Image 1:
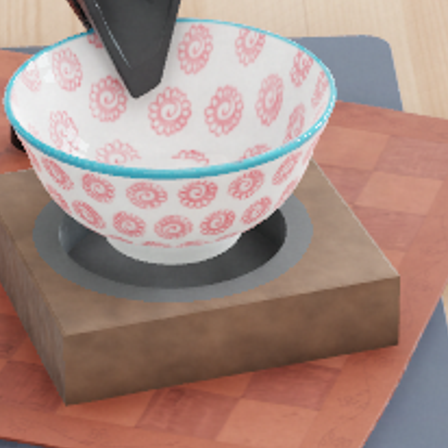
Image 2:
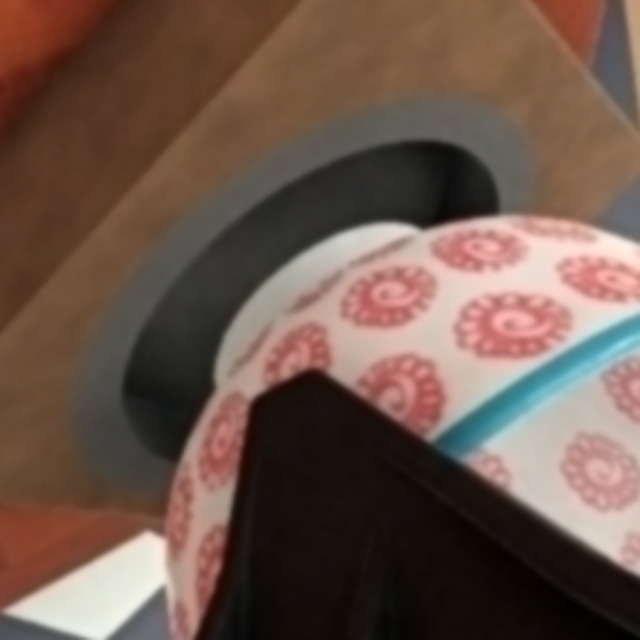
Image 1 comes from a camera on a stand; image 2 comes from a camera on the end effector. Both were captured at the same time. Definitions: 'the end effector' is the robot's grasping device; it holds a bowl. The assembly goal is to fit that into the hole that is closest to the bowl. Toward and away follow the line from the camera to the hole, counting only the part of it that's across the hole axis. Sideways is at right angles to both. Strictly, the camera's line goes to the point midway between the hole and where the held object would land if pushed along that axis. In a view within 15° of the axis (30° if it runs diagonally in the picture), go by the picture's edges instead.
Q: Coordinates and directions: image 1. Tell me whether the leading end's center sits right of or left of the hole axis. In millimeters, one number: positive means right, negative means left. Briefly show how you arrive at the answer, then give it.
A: Leading end at (173, 231), hole at (172, 229)
Gap along the axis ≈ 0.3 mm
Pushed straight in, it lands at (173, 231)
Its miss has a component of 0.7 px right
Scale that way ≈ 2.7 px/mm
Offset = 0.7 / 2.7 = 0.3 mm
Answer: 0.3
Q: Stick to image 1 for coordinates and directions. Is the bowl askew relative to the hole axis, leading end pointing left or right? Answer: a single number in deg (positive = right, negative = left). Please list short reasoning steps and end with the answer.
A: Leading end at (173, 231)
50 mm back along its center line: (169, 111)
If it were straight, that would be at (171, 111)
The difference has a component of 1.1 px left
At about 2.76 px/mm, that's 1.1 / 2.76 = 0.4 mm
Its back end leans asin(0.4 / 50) = 0° that way
Answer: 0
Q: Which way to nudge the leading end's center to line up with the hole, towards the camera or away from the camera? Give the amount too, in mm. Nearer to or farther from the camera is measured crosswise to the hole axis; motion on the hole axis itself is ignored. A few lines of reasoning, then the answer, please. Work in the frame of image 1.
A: Image 1: leading end at (173, 231), hole at (172, 229)
Image 2: leading end at (327, 318), hole at (323, 315)
Let g be the gap along the axis, d the offset away from image 1's camera, and s the offset to the right in image 1
s ≈ 0.3 mm
In image 1 it looks -0.5 mm out along the axis: 0.87 g + 0.5 d = -0.5
In image 2 it looks 1.0 mm out along the axis: 0.87 g - 0.49 d + 0.01 s = 1.0
Solving: g = 0.3 mm, d = -1.5 mm
Answer: away, 1.5 mm
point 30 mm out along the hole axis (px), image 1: (171, 158)
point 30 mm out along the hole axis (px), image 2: (414, 433)
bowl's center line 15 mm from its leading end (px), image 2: (370, 375)
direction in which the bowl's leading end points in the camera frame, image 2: [-0.51, -0.63, 0.59]
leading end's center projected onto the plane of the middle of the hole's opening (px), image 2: (326, 317)
